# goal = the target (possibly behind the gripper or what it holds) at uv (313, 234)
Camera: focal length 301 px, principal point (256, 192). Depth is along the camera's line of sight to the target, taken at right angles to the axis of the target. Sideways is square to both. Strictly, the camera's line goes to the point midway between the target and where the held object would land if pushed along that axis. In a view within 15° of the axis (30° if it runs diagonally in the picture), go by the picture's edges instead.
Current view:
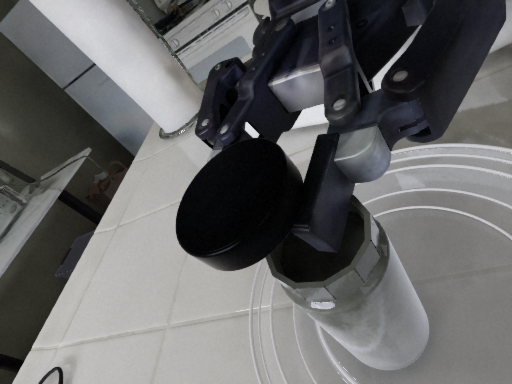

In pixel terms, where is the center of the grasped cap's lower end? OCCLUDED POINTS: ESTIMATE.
(246, 209)
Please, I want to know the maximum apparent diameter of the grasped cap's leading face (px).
132
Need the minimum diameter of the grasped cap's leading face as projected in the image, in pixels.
84
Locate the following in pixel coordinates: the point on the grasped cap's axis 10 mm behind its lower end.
(228, 193)
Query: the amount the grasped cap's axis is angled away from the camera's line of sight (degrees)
51
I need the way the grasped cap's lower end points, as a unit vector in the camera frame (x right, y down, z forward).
[0.57, 0.54, 0.62]
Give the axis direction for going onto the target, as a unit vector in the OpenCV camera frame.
[0.53, 0.61, 0.59]
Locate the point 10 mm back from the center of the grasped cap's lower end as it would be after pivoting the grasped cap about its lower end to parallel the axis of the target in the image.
(229, 191)
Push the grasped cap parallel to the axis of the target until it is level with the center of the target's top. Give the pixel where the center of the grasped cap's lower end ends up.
(270, 234)
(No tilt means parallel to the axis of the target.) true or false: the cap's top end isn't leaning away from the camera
true
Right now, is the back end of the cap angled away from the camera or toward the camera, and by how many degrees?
Toward the camera, 2 degrees
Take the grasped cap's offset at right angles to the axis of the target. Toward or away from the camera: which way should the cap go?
Toward the camera
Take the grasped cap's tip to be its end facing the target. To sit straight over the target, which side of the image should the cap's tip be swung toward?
Left
